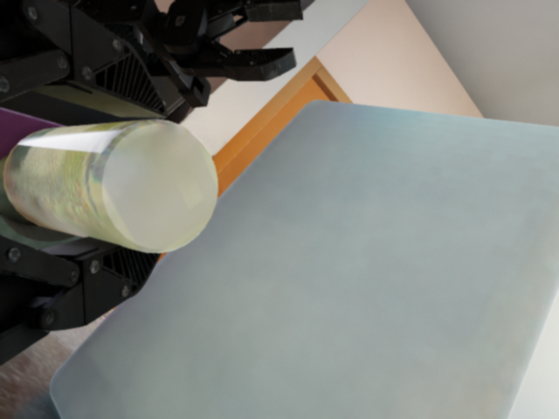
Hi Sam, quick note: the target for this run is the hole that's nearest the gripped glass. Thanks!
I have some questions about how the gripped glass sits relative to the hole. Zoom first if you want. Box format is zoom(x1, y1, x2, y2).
zoom(0, 10, 330, 340)
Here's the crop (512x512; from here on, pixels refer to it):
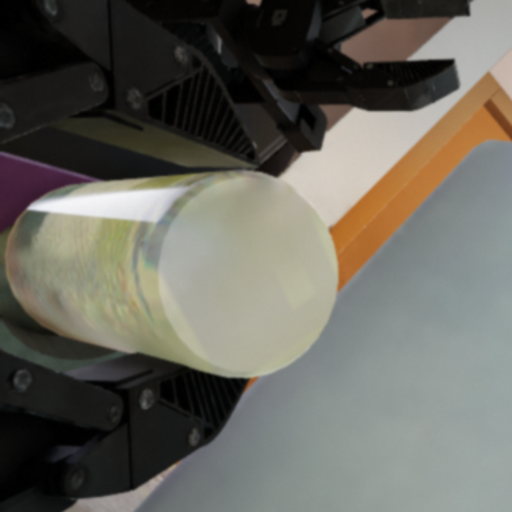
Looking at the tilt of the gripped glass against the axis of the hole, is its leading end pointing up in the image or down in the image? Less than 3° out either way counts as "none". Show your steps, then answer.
Leading end at (104, 264)
50 mm back along its center line: (148, 267)
If it were straight, that would be at (147, 293)
The difference has a component of 24.8 px up in the image
At about 2.63 px/mm, that's 24.8 / 2.63 = 9.4 mm
Its tail end leans asin(9.4 / 50) = 11° that way, so its leading end points down in the image
So: Down
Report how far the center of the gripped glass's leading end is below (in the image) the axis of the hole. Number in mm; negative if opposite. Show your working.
Leading end at (104, 264), hole at (87, 291)
Gap along the axis ≈ 29.3 mm
Pushed straight in, it lands at (84, 250)
Its miss has a component of 41.2 px up in the image
Scale that way ≈ 2.1 px/mm
Offset = 41.2 / 2.1 = 19.6 mm
So: -19.6
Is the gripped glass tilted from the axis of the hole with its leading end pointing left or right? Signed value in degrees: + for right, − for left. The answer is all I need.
-3
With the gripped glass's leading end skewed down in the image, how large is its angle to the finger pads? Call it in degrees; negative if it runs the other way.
0
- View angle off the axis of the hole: 21°
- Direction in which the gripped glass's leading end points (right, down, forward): [-0.73, -0.08, 0.67]
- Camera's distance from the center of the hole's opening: 30.2 cm
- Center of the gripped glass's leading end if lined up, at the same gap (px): (107, 308)
